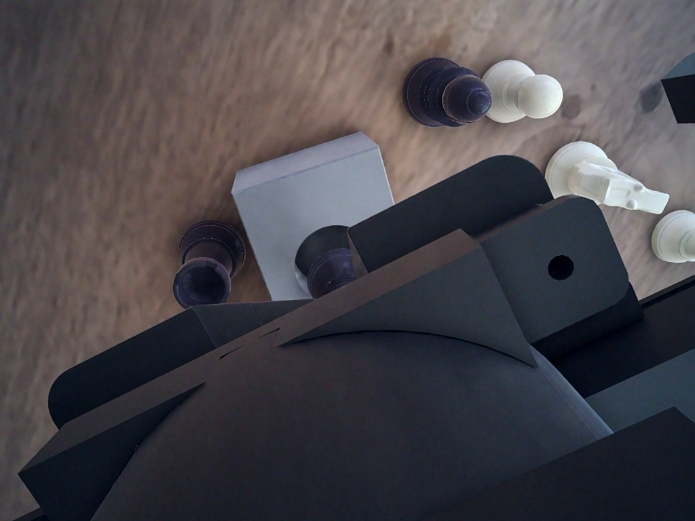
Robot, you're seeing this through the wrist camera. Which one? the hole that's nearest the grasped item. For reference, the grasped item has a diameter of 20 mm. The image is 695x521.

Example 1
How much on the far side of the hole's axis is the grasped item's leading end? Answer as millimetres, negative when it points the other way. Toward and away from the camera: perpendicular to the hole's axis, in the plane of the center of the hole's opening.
+4.0

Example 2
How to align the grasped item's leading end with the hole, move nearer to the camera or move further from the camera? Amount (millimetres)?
4.0 mm nearer

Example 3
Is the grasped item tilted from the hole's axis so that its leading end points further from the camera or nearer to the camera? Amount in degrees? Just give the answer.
3.1 degrees nearer

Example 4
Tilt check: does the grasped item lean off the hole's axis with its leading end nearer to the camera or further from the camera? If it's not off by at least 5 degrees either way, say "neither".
neither

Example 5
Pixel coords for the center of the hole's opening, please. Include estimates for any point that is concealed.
x=335, y=264

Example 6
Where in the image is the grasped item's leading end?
x=341, y=280

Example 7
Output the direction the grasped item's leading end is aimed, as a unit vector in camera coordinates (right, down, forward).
[-0.13, -0.37, 0.92]

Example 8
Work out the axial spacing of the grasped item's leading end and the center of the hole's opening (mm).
3.1

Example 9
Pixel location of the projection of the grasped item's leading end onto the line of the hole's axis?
x=337, y=268

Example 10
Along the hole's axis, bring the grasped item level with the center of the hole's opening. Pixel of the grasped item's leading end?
x=340, y=276
